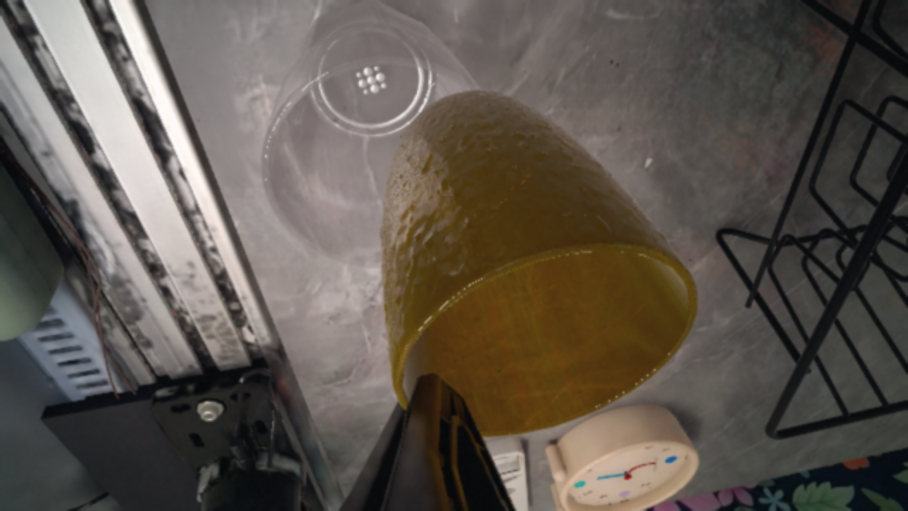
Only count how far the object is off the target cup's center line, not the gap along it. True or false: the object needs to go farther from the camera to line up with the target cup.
True
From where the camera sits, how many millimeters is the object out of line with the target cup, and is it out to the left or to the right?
27.3 mm, to the right
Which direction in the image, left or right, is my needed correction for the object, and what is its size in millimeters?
Left, 27.3 mm
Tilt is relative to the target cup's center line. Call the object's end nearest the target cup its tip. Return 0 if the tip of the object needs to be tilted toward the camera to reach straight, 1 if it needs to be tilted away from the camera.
1
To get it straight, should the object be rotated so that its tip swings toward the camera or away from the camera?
Away from the camera
